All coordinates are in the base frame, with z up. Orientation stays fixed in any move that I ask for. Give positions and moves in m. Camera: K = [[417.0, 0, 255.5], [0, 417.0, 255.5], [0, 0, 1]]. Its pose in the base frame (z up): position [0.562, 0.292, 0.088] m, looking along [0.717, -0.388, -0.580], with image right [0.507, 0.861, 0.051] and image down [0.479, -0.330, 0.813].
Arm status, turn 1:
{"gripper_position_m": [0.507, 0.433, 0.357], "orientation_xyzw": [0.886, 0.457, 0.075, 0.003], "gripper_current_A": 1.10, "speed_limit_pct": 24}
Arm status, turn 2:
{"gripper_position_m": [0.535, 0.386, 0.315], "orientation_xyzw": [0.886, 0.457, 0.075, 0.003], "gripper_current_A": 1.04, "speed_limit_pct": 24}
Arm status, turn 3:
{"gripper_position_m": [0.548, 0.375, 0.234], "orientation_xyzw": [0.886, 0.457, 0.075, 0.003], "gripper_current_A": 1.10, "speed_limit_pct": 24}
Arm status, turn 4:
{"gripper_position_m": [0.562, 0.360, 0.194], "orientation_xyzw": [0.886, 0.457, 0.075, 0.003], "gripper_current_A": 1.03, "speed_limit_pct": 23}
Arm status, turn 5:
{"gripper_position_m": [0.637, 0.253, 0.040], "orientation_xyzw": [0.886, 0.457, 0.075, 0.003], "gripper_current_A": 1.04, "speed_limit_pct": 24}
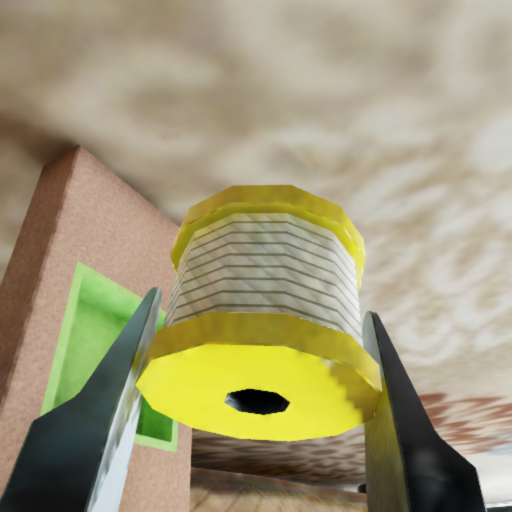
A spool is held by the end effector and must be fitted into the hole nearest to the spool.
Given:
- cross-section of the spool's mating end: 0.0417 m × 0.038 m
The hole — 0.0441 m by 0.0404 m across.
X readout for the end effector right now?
0.637 m
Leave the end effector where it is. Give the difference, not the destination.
[0.000, 0.000, 0.000]
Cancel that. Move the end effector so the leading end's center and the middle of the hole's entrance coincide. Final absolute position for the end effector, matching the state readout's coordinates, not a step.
[0.647, 0.222, 0.034]
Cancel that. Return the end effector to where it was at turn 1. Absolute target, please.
[0.507, 0.433, 0.357]
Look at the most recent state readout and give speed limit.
24%
